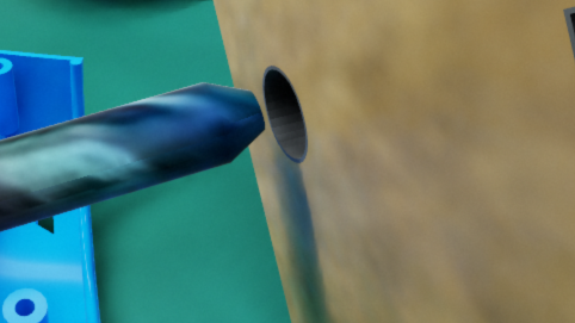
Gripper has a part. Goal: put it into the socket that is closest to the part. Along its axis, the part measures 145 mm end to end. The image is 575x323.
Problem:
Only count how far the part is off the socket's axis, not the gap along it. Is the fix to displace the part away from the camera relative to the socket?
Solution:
No
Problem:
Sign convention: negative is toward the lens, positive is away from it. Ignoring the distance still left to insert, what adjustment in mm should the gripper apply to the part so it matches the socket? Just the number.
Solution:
-1
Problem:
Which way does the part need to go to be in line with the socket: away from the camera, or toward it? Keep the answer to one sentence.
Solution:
It needs to go toward the camera.
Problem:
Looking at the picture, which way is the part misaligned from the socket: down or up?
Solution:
Up
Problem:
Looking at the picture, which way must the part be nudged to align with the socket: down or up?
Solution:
Down
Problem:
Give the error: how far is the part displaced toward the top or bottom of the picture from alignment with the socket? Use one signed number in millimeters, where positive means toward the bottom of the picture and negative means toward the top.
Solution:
-1 mm
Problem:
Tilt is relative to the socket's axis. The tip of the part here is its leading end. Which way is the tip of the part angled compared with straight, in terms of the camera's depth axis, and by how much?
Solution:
Toward the camera, 3°
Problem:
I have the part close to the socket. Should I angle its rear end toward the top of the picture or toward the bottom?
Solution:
Top
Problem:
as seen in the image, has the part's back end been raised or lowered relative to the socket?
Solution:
it's been lowered.
